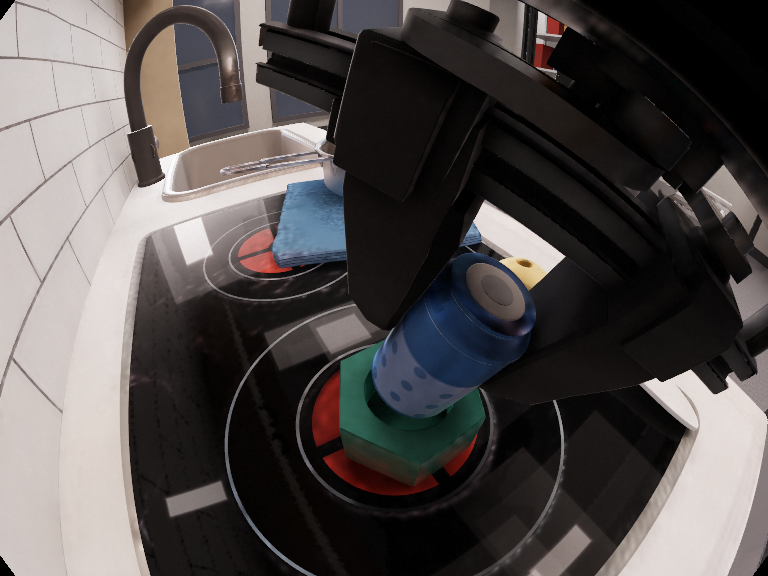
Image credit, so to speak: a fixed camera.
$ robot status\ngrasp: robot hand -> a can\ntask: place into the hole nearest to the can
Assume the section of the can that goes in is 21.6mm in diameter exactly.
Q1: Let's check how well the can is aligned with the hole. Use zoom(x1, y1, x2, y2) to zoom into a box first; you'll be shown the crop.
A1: zoom(320, 190, 610, 480)
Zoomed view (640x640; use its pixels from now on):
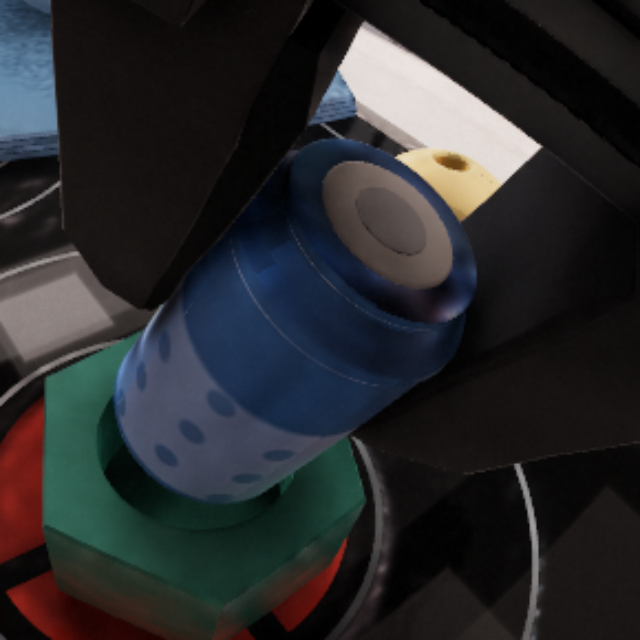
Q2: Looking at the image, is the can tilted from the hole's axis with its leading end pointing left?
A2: Yes
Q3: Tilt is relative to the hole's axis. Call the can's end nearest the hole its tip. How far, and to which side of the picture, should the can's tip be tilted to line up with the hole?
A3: 20.6° to the right
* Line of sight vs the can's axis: 34.9°
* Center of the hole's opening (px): (198, 438)
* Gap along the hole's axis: 5 mm
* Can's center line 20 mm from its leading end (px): (296, 322)
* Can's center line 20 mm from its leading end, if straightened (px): (221, 284)
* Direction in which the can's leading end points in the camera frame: [-0.34, 0.62, 0.71]
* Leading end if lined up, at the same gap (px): (201, 415)
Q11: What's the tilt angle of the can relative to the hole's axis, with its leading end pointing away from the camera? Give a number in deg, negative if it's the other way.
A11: 6.7
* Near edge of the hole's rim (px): (185, 528)
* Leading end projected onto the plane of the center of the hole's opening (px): (201, 437)
